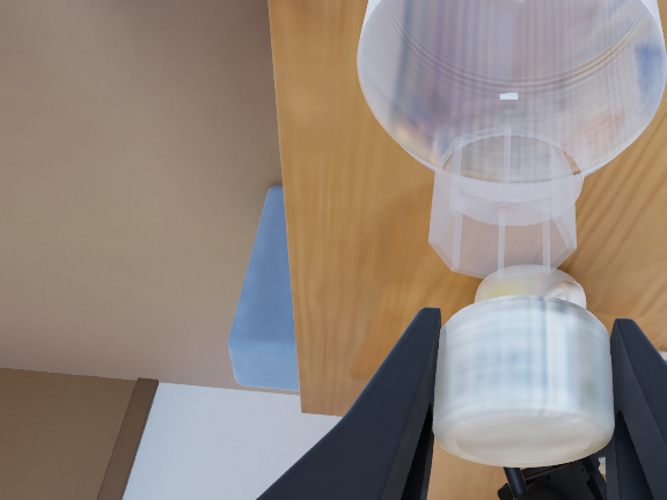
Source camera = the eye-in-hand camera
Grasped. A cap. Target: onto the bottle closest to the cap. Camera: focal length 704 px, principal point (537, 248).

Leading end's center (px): (523, 332)
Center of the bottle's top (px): (502, 245)
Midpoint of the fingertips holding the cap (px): (525, 337)
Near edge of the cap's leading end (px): (525, 291)
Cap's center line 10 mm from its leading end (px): (523, 386)
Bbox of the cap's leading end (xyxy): [444, 291, 601, 366]
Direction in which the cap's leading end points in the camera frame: [-0.02, -0.82, 0.57]
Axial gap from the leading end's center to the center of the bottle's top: 0.88 cm
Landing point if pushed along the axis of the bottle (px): (523, 288)
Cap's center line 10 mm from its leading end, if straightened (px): (523, 387)

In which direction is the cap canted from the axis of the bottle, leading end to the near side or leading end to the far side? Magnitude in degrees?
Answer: Far side, 1°

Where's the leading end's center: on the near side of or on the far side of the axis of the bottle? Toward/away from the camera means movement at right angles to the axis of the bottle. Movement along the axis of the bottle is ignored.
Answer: Far side

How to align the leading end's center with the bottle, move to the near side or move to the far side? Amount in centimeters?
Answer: Near side, 1.37 cm

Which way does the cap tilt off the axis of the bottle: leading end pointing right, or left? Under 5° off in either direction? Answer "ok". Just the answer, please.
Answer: ok

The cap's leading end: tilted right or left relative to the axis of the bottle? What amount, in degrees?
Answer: Left, 1°

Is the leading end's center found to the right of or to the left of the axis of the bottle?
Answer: Right

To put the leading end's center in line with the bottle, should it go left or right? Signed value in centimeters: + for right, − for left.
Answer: -0.37

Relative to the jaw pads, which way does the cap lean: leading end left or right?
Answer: Left
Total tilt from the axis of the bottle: 1°
